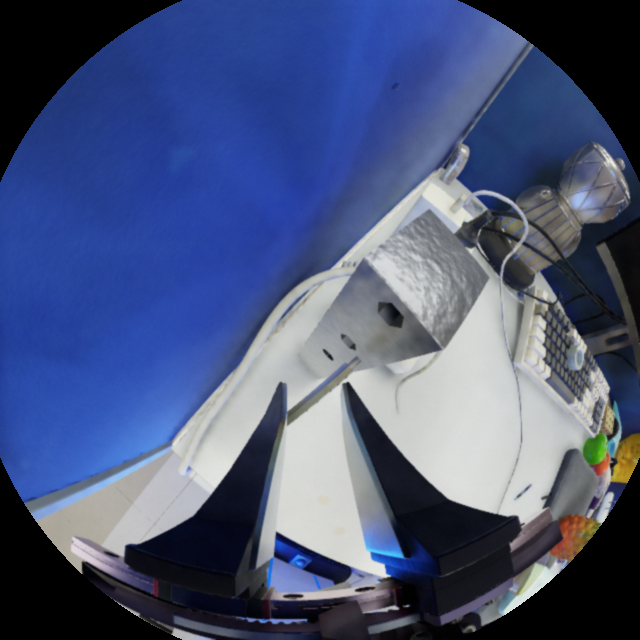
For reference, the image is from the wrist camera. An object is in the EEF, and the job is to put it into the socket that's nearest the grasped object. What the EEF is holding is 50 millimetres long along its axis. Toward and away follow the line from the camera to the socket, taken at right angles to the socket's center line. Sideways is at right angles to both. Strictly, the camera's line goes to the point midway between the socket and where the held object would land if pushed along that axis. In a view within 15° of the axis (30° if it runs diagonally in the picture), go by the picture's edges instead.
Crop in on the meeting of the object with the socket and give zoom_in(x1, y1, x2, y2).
zoom_in(290, 320, 400, 430)
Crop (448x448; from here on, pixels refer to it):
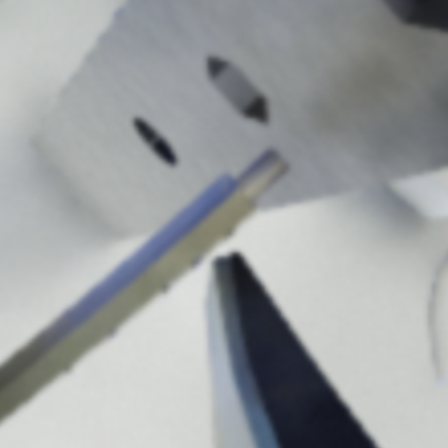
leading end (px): (281, 157)
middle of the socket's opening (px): (237, 90)
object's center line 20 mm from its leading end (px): (130, 289)
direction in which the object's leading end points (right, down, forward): [0.74, -0.67, 0.01]
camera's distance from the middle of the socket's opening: 10.0 cm
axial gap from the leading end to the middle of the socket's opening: 2.2 mm
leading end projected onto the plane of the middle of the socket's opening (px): (296, 142)
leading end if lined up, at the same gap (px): (222, 104)

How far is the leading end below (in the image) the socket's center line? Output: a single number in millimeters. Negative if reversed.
8.0

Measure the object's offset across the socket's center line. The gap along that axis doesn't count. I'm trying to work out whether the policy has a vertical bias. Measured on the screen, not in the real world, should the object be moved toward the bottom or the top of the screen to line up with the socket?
Top

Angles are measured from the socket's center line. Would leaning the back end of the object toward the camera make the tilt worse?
No

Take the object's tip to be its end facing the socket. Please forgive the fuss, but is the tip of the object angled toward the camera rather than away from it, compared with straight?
Yes

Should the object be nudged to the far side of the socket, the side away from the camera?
Yes

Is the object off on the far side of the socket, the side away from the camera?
No
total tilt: 18°
